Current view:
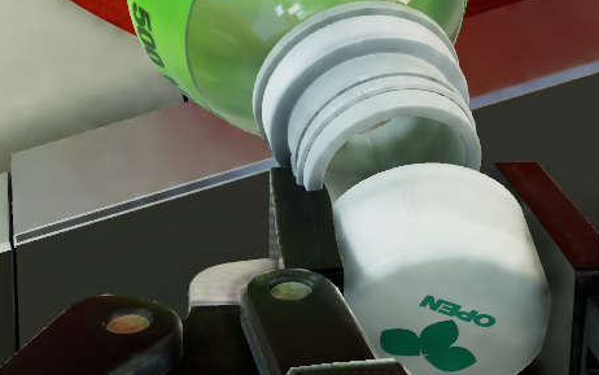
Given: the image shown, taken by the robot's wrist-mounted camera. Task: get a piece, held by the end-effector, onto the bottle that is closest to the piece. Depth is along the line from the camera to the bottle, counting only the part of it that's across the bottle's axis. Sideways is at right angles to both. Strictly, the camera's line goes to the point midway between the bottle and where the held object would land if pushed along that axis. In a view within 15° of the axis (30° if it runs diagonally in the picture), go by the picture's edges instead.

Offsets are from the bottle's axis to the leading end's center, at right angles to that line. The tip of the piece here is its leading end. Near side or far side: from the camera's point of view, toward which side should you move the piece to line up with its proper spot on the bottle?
Near side
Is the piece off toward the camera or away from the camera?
away from the camera
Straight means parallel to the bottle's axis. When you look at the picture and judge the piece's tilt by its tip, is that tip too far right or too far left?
The tip is too far right.
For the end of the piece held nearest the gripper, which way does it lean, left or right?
left
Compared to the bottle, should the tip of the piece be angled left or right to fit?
Left.
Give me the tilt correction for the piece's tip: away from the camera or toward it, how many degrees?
Toward the camera, 4.4°
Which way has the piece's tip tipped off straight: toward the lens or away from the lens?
Away from the lens, by 4.4°.
